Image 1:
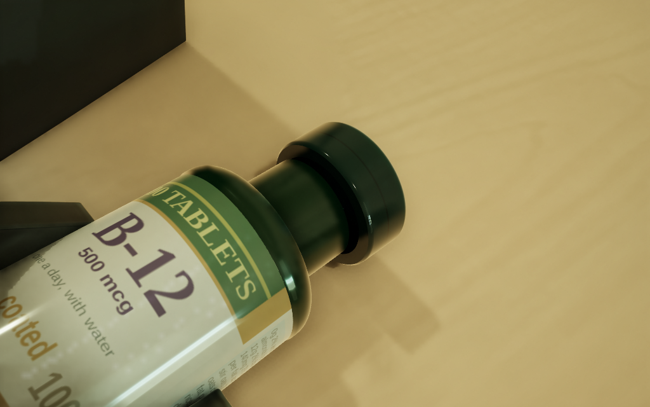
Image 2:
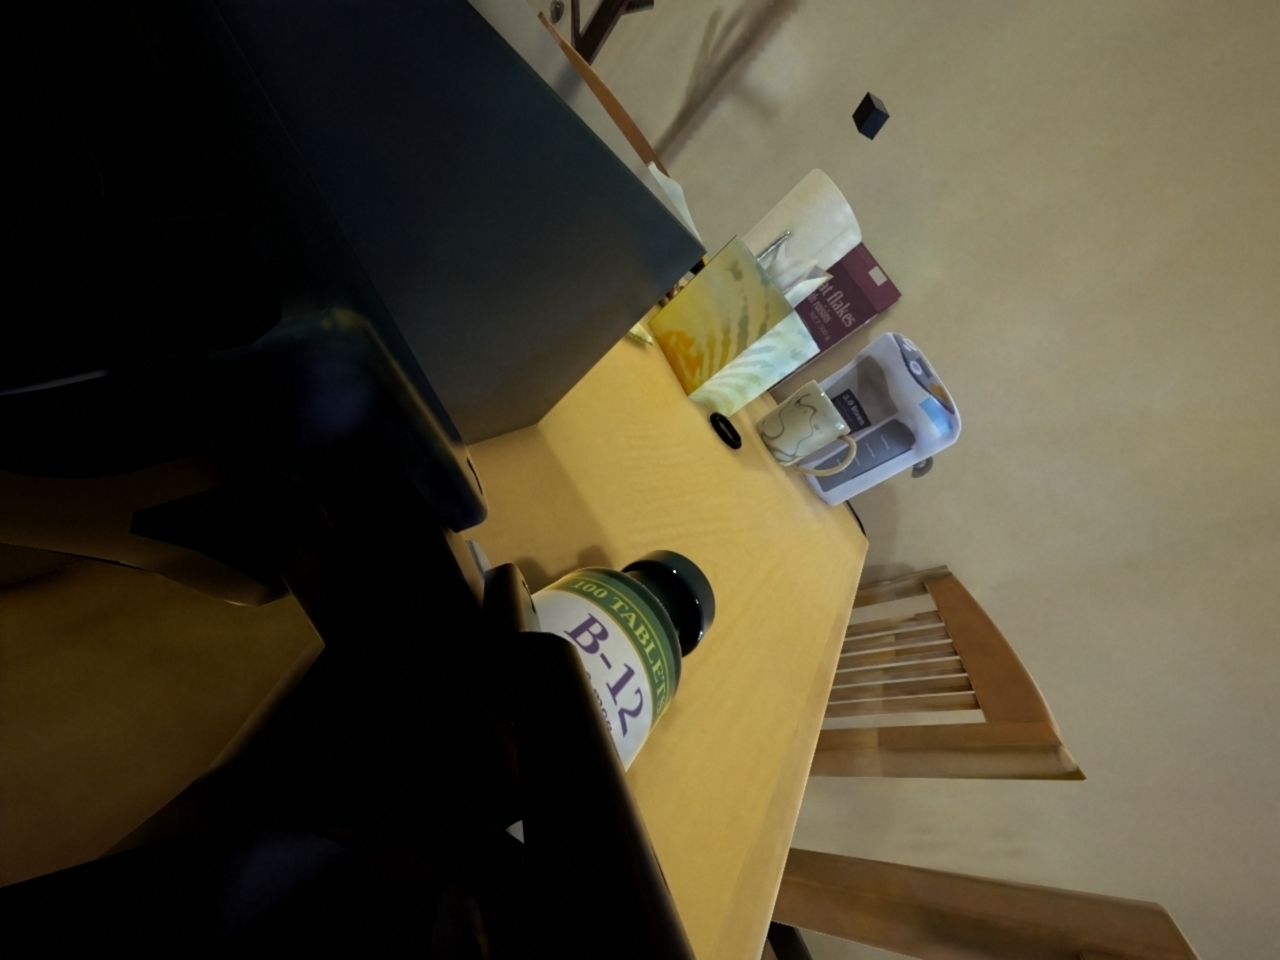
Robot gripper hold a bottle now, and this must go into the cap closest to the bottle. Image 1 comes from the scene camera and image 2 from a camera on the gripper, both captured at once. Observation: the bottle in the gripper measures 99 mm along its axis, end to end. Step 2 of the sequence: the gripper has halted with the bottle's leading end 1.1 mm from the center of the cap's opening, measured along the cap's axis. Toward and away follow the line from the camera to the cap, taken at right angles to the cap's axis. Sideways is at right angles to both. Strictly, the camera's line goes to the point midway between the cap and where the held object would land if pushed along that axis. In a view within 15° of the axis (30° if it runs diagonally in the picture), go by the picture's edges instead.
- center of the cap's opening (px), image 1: (319, 206)
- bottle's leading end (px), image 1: (310, 208)
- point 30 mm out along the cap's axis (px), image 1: (233, 262)
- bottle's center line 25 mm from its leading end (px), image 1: (240, 253)
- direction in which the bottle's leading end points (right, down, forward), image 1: [0.72, -0.47, 0.51]
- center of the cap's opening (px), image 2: (652, 611)
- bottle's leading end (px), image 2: (644, 610)
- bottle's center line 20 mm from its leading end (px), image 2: (615, 636)
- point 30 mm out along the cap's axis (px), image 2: (607, 654)
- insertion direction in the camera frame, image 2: [0.49, -0.13, 0.86]
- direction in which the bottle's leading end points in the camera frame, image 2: [0.48, -0.13, 0.87]
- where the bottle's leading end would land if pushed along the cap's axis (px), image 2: (645, 608)
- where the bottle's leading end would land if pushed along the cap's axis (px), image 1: (313, 206)

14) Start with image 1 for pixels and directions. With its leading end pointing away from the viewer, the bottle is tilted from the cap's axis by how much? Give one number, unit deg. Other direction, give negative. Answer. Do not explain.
0.9

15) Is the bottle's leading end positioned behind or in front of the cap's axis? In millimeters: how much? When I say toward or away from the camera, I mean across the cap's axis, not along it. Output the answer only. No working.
3 mm behind

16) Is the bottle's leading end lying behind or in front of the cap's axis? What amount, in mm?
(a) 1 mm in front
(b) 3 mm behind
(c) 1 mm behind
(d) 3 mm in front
b

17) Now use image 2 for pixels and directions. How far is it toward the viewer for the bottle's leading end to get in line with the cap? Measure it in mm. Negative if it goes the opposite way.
2

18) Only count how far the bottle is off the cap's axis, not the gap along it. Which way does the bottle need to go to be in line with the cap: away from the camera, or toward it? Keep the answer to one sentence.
It needs to go toward the camera.
